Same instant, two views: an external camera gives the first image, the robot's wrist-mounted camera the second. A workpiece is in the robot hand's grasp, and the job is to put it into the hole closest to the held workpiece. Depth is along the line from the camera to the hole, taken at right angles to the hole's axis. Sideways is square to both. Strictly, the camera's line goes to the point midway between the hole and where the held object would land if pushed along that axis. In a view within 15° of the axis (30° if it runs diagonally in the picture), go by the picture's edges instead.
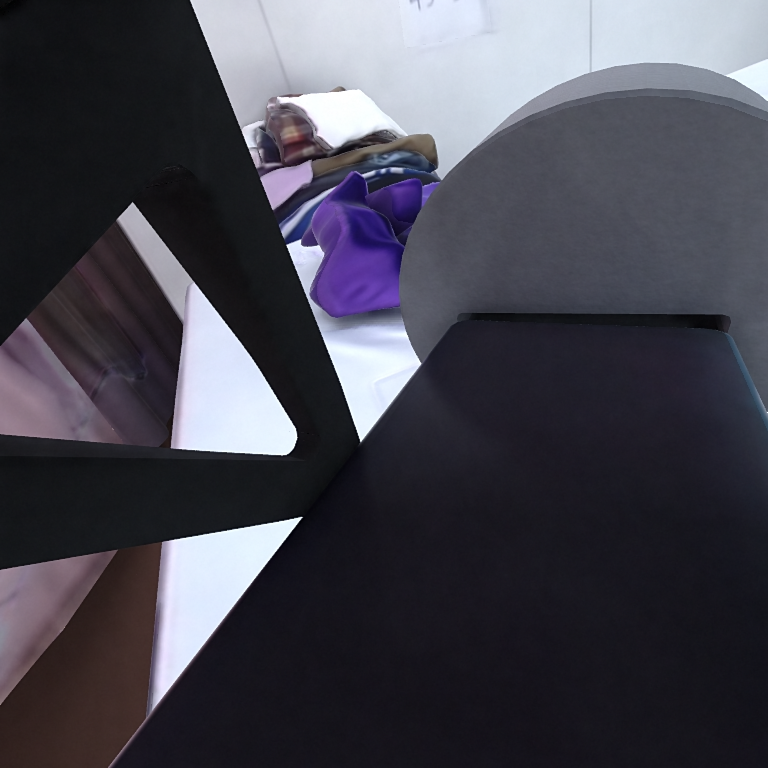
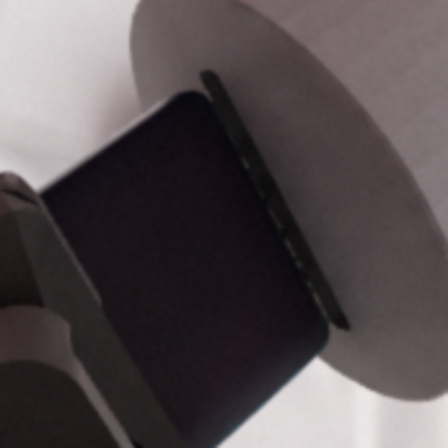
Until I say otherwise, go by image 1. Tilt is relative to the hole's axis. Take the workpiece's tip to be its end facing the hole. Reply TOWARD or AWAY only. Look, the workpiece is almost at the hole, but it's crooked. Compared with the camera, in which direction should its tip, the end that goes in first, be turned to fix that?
TOWARD

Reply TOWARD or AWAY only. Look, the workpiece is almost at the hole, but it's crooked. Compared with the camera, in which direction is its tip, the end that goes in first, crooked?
AWAY
